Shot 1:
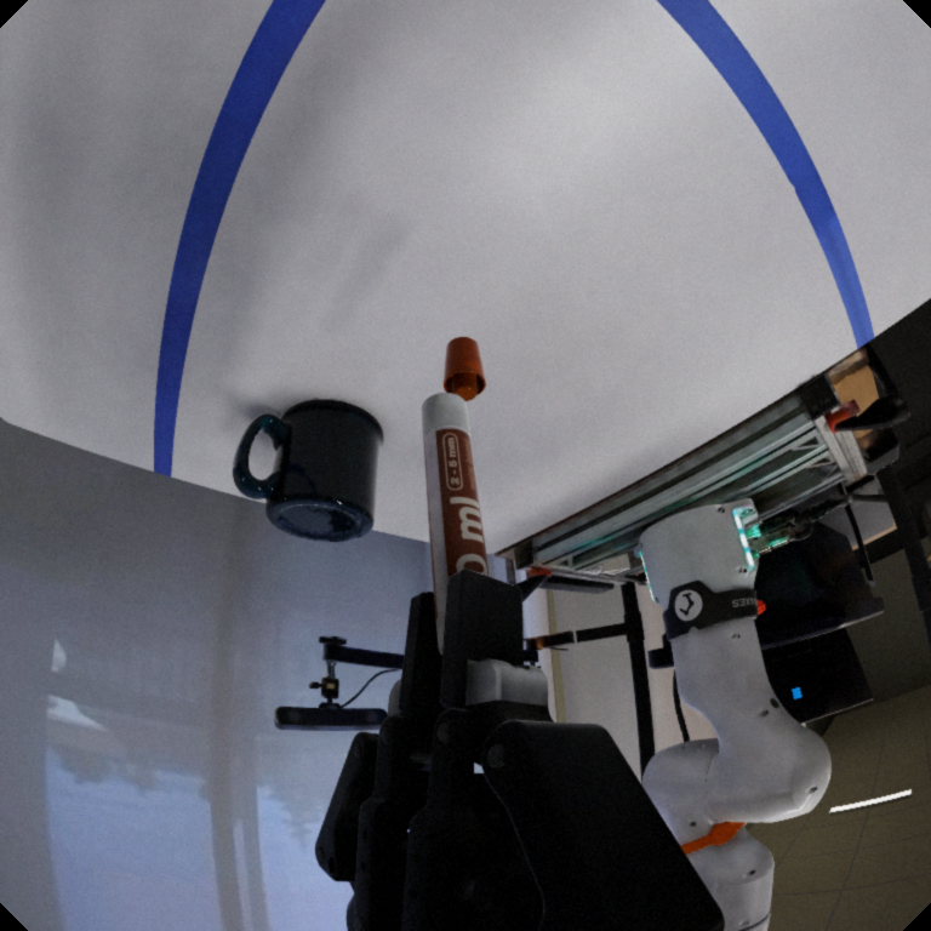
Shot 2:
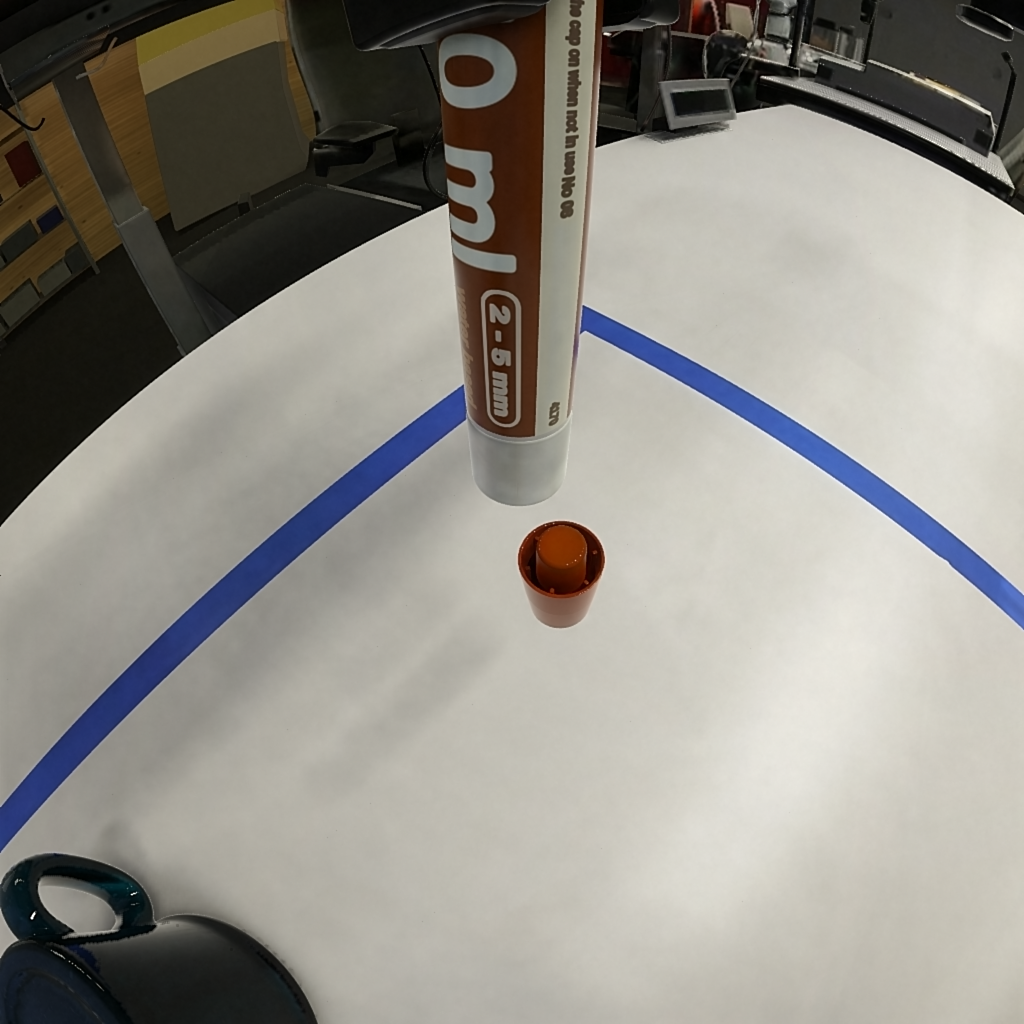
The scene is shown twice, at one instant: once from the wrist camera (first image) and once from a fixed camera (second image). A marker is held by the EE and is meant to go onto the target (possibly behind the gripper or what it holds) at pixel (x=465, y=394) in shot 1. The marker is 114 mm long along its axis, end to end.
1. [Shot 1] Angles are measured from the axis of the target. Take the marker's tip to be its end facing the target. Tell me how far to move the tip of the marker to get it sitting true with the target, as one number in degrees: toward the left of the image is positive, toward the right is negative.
-3°
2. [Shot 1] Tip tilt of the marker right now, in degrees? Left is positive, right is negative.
+3°
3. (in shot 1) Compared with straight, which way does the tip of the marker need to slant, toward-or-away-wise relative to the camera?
Toward the camera
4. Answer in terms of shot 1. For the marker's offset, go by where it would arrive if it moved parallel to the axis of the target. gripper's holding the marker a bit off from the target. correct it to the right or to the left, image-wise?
to the right
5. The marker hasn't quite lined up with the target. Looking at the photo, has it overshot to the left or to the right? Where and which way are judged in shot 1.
It has overshot to the left.
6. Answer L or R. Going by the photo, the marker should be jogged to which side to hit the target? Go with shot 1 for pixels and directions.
R
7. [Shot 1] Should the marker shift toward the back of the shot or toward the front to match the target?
Toward the back
